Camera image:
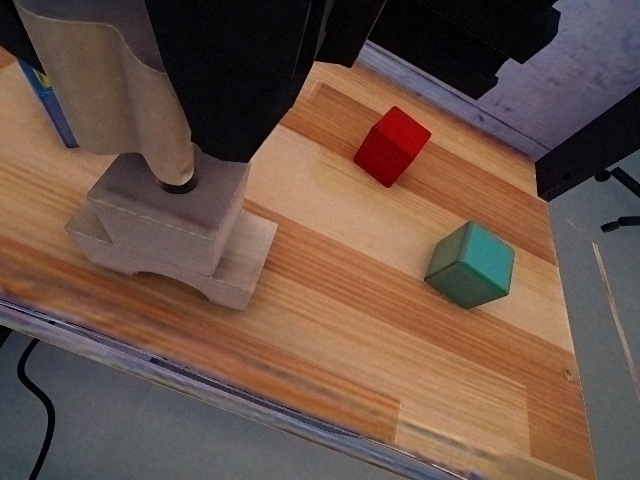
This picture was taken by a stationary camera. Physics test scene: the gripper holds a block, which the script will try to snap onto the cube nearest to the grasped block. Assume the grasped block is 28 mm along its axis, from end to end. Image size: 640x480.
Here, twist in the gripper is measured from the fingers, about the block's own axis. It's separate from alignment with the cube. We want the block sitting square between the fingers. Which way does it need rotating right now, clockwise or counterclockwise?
It needs rotating clockwise, by 1.8°.
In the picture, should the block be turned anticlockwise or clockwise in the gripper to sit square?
clockwise
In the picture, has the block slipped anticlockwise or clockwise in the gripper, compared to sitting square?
anticlockwise
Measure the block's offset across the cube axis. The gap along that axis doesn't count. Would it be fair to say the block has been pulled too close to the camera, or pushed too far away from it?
pushed
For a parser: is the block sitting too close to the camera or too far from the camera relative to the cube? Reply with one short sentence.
It is too far from the camera.
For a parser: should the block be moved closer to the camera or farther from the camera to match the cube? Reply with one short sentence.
It should be moved closer to the camera.
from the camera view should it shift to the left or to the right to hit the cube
to the right
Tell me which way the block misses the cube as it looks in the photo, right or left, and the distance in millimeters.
Left, 3.8 millimeters
